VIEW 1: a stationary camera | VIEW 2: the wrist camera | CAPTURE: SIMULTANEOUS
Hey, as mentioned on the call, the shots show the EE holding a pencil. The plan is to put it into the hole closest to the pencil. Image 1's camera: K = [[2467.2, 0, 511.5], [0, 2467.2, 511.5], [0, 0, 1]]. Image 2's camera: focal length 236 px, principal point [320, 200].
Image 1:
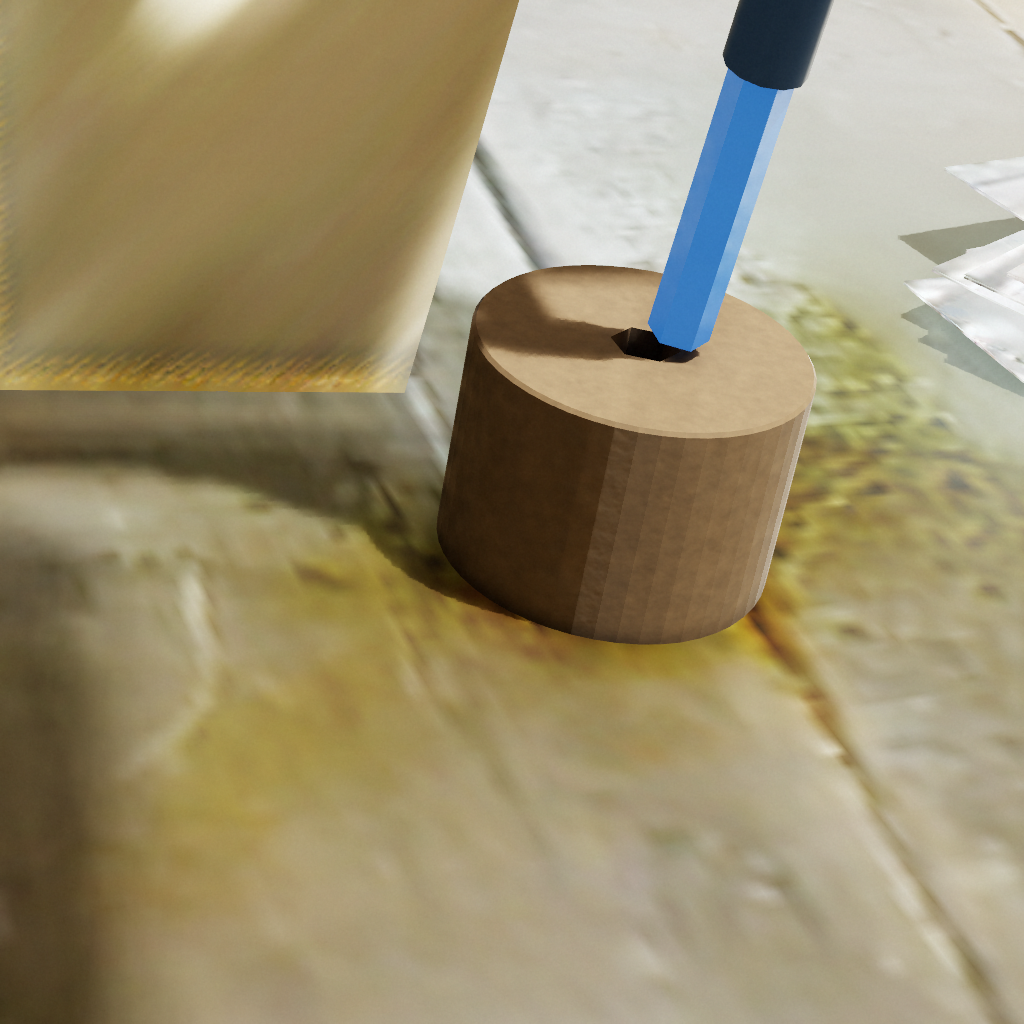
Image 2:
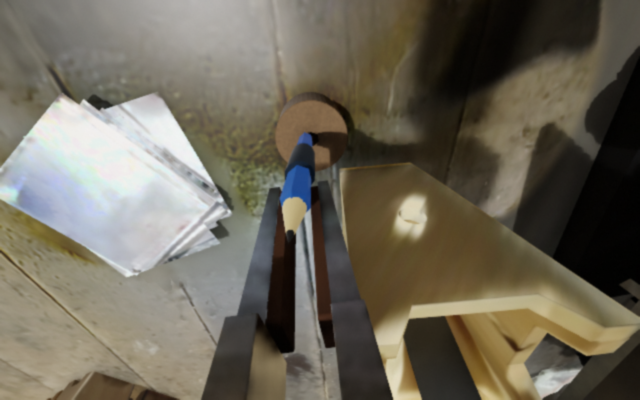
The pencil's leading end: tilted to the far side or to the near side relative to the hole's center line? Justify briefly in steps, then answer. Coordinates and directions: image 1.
If it were straight, the pencil would be seen about 64° from end-on
It's seen about 57° from end-on
Its back end leans 64 - 57 = 7° to the near side, so its leading end points to the far side
So: Far side
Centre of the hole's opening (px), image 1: [645, 344]
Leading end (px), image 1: [678, 332]
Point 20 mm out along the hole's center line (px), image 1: [672, 221]
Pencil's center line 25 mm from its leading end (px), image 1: [724, 189]
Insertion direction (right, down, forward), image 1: [-0.16, 0.84, 0.52]
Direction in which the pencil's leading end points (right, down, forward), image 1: [-0.22, 0.75, 0.62]
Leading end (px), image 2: [305, 139]
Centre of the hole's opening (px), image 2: [311, 139]
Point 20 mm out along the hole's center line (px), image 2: [312, 149]
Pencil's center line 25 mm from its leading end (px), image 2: [304, 146]
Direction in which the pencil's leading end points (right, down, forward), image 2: [-0.03, -0.41, 0.91]
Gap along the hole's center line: 2.8 mm
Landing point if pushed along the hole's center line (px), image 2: [305, 137]
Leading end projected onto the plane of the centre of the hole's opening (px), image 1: [674, 348]
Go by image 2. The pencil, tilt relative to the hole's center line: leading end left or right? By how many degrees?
1 deg right
